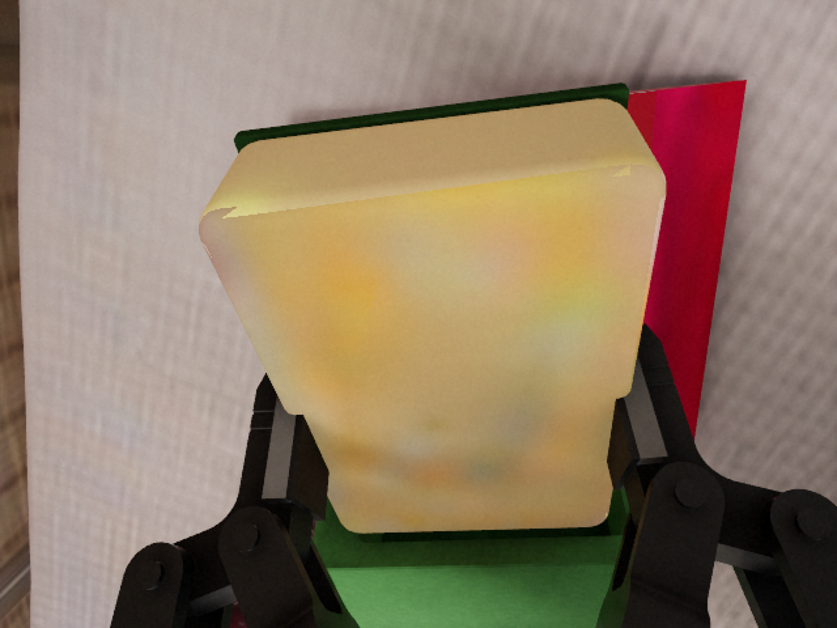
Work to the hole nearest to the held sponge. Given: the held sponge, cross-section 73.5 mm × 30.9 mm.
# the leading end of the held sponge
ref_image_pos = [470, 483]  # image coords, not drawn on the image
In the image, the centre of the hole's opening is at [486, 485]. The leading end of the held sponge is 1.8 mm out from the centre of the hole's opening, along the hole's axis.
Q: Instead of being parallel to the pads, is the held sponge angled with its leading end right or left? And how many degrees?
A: 0°
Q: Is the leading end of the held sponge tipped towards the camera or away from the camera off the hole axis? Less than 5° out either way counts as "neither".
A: neither
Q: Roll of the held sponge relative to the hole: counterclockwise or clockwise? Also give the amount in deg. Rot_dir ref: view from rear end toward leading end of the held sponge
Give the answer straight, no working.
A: 0°
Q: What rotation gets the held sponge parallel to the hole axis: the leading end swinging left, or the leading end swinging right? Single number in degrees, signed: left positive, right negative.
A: 0
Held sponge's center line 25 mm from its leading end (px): [463, 434]
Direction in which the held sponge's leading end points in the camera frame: [0.14, 0.73, 0.67]
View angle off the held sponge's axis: 30°
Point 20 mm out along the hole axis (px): [481, 446]
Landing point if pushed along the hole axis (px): [471, 486]
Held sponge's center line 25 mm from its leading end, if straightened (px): [462, 433]
